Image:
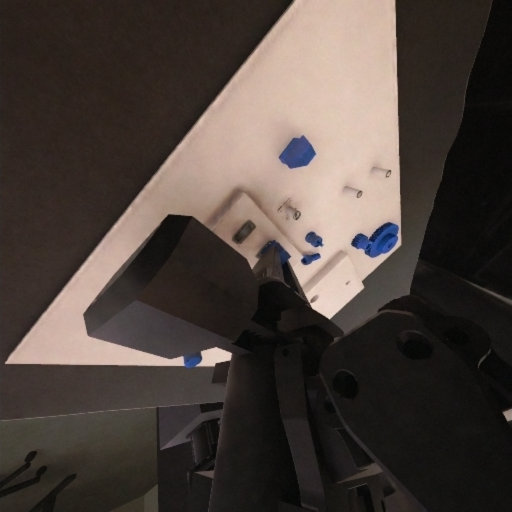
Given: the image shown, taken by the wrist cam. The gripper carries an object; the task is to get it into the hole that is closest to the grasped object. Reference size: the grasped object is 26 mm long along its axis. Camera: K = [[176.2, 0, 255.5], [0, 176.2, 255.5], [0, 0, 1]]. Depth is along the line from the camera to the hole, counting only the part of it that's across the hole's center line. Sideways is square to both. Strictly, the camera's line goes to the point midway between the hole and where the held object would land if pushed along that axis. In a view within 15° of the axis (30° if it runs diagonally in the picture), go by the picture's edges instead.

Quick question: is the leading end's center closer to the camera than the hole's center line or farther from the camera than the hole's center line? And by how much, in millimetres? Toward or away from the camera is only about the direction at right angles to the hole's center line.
Closer, 1.6 mm
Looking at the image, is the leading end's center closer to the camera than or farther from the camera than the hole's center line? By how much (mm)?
Closer, 1.6 mm
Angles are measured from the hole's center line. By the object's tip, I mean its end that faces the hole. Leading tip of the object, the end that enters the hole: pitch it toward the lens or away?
Toward the lens
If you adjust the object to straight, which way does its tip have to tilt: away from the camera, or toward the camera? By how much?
Toward the camera, 13 degrees
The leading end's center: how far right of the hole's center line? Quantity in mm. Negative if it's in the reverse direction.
+5.6
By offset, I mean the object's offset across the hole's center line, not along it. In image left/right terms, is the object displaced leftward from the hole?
No
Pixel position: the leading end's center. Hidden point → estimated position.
(270,247)
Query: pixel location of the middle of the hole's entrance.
(266,251)
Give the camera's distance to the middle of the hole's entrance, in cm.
18.4 cm
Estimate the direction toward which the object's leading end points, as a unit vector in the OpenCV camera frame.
[-0.23, -0.49, 0.84]
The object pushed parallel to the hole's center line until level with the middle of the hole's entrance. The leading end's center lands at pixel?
(269,246)
